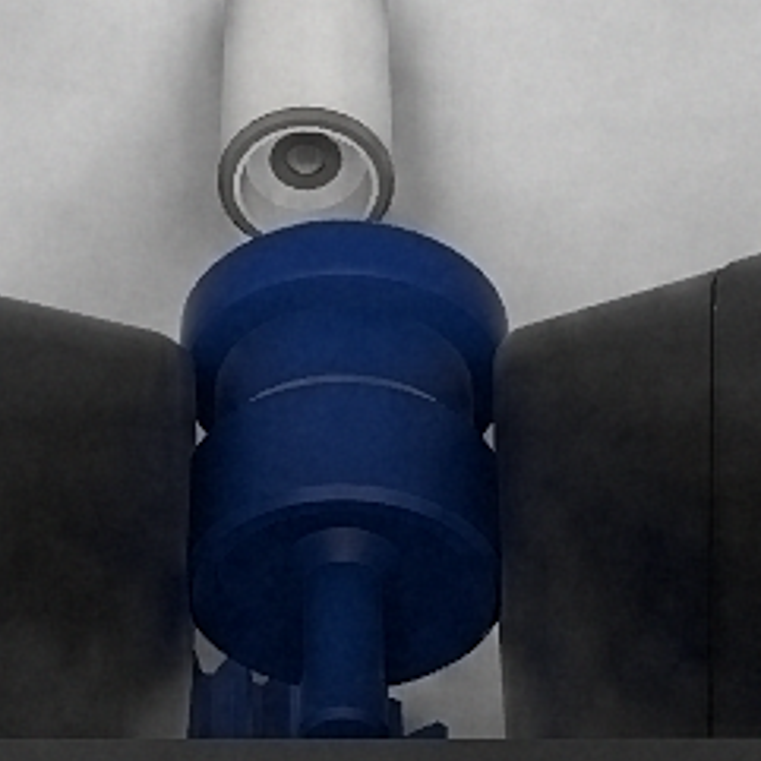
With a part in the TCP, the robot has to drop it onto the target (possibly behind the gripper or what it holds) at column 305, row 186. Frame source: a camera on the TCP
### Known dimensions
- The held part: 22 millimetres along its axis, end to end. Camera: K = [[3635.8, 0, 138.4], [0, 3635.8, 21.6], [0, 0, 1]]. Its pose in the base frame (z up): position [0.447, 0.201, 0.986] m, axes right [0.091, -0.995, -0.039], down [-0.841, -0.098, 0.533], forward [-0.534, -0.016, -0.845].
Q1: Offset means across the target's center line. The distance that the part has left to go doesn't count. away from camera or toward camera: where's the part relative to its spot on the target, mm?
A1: toward camera, 2 mm
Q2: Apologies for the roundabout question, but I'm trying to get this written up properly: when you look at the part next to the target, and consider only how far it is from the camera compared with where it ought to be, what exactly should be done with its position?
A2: Move it farther from the camera
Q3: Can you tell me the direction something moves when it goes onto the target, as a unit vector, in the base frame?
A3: [0.00, 0.00, -1.00]
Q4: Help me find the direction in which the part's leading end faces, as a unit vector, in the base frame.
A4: [0.18, 0.01, -0.98]
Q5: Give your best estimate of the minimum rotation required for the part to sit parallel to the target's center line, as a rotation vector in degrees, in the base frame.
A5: [-1, 10, 0]
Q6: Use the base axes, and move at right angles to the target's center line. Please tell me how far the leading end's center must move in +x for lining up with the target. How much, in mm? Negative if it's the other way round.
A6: -2
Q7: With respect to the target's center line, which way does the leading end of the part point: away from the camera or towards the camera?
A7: Towards
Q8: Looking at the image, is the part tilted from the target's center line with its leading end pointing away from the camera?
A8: No
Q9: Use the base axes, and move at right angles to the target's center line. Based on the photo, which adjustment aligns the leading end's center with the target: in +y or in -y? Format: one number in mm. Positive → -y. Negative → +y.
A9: -1
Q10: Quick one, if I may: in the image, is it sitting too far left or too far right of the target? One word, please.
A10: right
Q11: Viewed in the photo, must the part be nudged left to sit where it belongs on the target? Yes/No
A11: Yes
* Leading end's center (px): (344, 327)
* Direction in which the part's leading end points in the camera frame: [0.04, -0.67, 0.74]
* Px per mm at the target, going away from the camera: 17.3
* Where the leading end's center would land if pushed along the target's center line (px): (341, 158)
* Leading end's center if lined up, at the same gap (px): (305, 356)
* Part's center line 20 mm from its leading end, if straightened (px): (348, 632)
